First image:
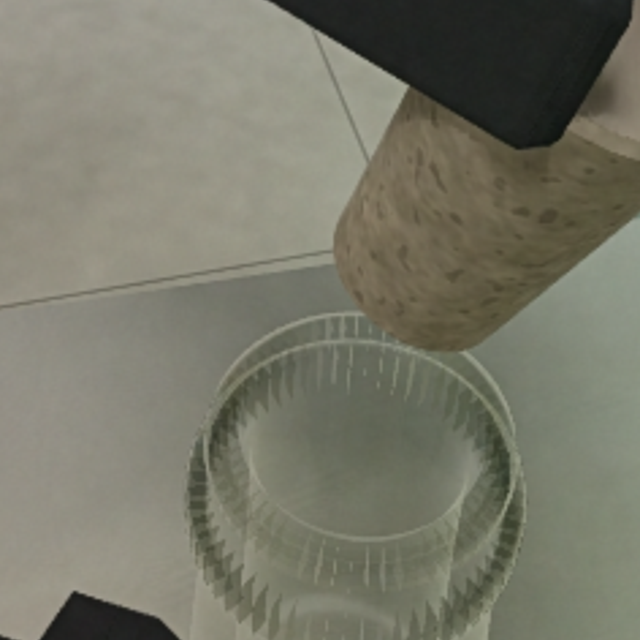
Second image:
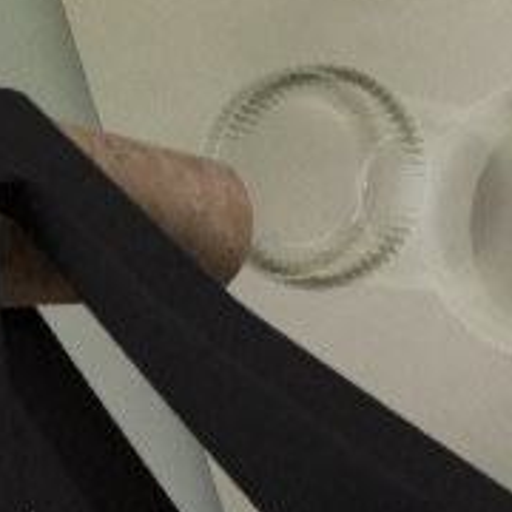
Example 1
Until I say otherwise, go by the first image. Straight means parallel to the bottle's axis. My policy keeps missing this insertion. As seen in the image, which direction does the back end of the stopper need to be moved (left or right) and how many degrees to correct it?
Left, 21 degrees

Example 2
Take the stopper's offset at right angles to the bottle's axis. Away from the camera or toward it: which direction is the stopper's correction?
Toward the camera.

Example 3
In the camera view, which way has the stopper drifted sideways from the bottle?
To the right

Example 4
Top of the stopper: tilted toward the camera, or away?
Toward
